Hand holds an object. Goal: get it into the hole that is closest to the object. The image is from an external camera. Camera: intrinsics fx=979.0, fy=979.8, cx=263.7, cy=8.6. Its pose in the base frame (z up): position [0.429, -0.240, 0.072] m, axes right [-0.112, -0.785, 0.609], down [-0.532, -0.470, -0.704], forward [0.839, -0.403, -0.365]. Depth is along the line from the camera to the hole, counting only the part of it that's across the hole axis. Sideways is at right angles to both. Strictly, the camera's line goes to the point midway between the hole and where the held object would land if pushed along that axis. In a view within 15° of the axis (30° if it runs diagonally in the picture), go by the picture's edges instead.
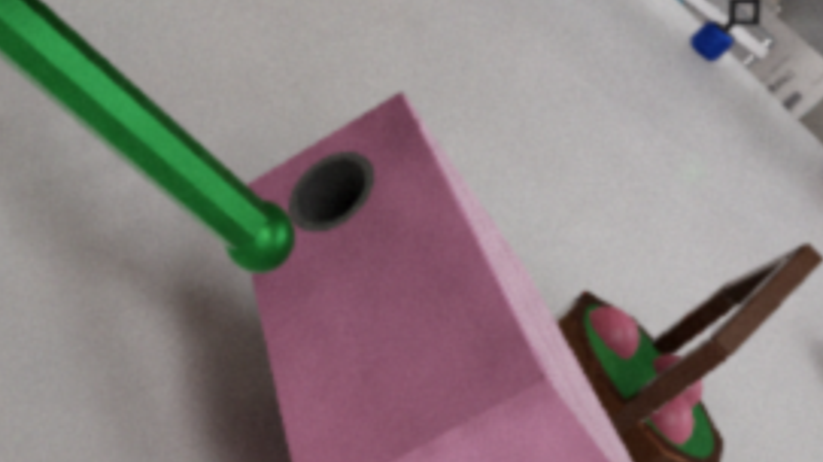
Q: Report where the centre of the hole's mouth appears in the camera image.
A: [330, 190]

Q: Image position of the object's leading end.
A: [280, 254]

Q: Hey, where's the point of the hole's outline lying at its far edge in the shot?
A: [313, 172]

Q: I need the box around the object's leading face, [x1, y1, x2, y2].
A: [255, 227, 306, 283]

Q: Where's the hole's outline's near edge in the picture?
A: [349, 210]

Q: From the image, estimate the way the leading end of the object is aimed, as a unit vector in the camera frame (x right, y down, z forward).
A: [0.60, 0.64, 0.48]

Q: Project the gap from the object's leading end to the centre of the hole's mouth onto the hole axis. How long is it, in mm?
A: 3.0 mm

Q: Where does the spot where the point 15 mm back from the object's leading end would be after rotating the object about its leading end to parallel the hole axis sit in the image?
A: [167, 130]

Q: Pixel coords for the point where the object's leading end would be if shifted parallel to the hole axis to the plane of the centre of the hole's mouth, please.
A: [300, 276]

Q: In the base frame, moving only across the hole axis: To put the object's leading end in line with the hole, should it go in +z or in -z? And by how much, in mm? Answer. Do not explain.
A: 3.8 mm +z

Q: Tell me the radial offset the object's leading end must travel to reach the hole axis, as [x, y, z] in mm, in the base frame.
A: [6.9, -1.4, 3.8]

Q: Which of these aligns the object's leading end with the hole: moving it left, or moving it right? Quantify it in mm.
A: 6.3 mm right

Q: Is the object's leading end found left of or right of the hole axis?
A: left

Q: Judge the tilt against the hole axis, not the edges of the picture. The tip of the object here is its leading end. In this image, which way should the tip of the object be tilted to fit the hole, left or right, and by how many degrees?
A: Left, 5 degrees

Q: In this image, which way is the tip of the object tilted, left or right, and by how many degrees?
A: Right, 5 degrees

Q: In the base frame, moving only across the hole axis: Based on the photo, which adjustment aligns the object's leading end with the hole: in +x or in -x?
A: +x

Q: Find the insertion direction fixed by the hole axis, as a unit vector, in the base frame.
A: [0.00, -0.94, -0.35]

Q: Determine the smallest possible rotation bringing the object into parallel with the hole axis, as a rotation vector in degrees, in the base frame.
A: [6, 0, 0]

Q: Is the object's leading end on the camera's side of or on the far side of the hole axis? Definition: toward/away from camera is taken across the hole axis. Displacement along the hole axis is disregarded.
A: camera's side

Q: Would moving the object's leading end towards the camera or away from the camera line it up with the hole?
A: away
